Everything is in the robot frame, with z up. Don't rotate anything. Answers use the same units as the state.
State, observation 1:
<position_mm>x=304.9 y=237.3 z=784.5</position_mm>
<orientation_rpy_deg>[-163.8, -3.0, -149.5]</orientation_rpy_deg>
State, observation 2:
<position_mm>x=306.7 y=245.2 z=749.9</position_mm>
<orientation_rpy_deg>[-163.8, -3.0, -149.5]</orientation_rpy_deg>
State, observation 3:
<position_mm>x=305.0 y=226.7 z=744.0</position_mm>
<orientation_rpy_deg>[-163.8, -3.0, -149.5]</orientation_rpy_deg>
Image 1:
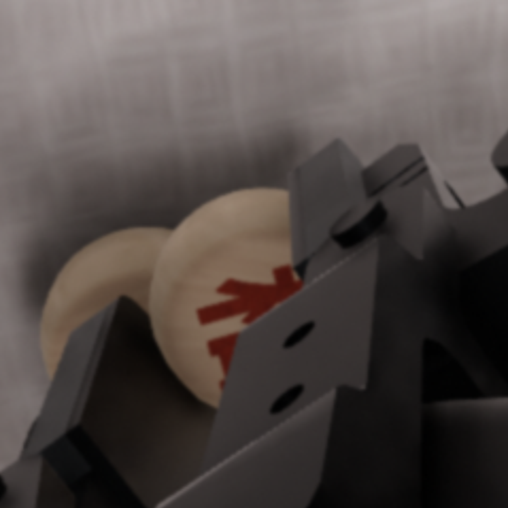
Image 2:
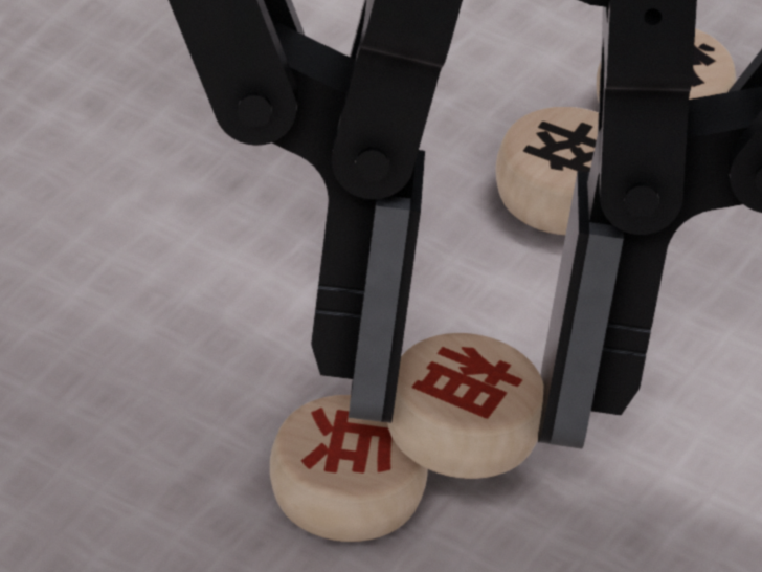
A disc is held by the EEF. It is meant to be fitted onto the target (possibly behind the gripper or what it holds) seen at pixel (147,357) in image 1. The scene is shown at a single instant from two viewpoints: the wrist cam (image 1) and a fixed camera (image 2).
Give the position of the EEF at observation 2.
x=306.7 y=245.2 z=749.9
